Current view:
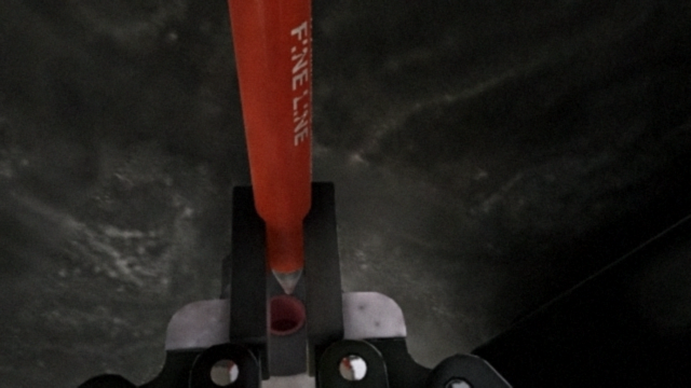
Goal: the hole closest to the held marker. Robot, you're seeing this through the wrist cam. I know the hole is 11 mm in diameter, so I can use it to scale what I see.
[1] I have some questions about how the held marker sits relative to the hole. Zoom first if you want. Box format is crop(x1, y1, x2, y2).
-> crop(220, 190, 380, 350)
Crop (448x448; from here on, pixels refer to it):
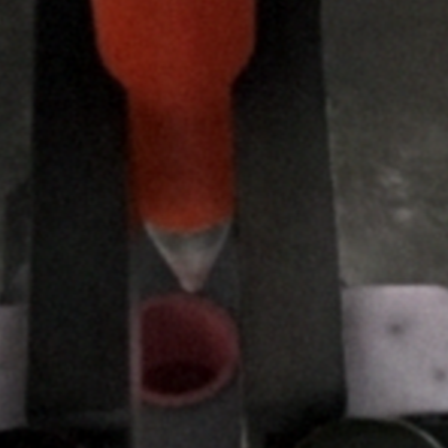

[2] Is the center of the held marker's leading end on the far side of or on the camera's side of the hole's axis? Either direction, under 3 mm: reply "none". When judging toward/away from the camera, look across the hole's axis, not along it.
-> none

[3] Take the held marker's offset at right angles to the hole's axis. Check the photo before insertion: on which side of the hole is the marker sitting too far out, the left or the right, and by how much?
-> The right, 2.1 mm

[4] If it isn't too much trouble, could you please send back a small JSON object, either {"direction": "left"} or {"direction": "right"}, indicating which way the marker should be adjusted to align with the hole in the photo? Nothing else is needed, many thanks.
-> {"direction": "left"}

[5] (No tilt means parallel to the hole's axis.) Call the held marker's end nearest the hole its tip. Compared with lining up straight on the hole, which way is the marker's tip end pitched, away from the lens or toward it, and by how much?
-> Away from the lens, 8°

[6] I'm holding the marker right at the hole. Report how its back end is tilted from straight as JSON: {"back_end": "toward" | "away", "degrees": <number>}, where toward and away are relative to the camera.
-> {"back_end": "toward", "degrees": 8}
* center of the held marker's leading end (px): (193, 286)
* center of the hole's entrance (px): (174, 347)
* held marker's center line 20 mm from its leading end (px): (186, 185)
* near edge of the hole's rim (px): (177, 395)
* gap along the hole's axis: 10.6 mm
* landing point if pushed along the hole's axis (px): (195, 345)
